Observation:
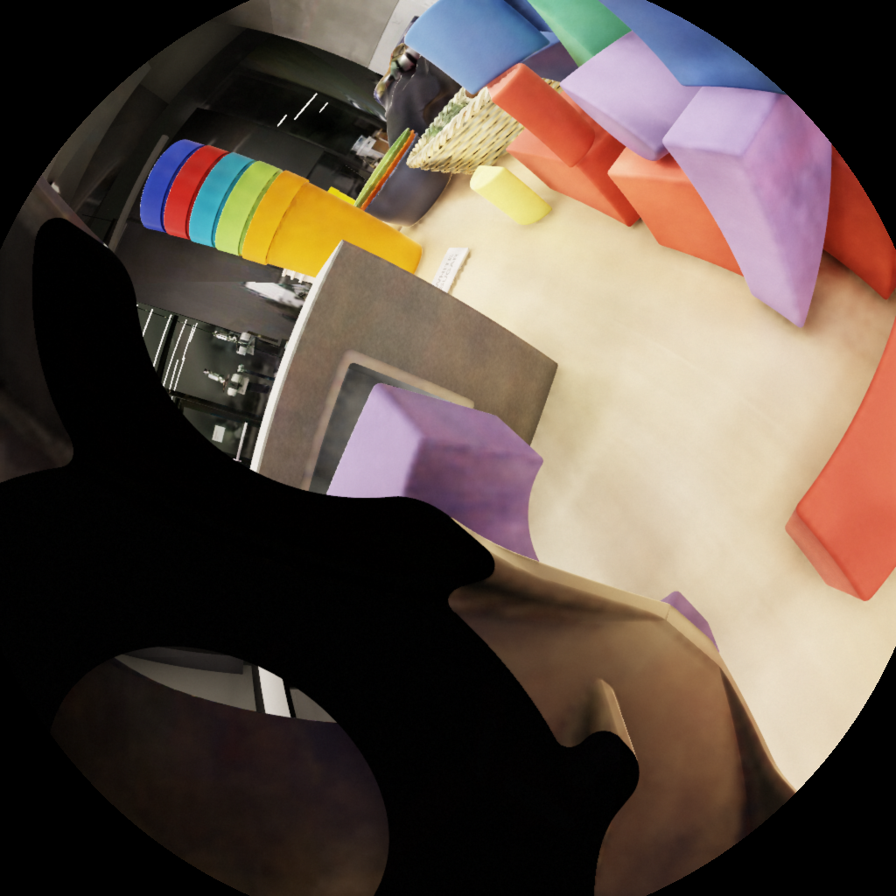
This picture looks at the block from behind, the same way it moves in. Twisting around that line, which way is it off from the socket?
Counterclockwise.

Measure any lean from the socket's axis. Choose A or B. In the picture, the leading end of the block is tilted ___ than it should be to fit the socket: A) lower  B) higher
B

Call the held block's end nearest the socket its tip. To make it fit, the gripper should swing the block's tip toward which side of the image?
Right

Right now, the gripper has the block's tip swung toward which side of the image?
Left

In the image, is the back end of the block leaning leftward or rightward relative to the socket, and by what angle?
Rightward, 4°

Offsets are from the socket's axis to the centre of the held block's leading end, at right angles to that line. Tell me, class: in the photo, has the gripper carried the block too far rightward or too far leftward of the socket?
It has carried it too far leftward.

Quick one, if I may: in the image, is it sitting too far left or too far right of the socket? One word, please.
left

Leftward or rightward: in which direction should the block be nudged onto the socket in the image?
Rightward

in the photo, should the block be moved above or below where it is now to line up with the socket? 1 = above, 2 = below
2

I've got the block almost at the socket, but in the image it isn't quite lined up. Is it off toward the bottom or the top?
top

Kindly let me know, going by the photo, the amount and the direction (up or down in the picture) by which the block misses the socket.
Up, 1.1 mm
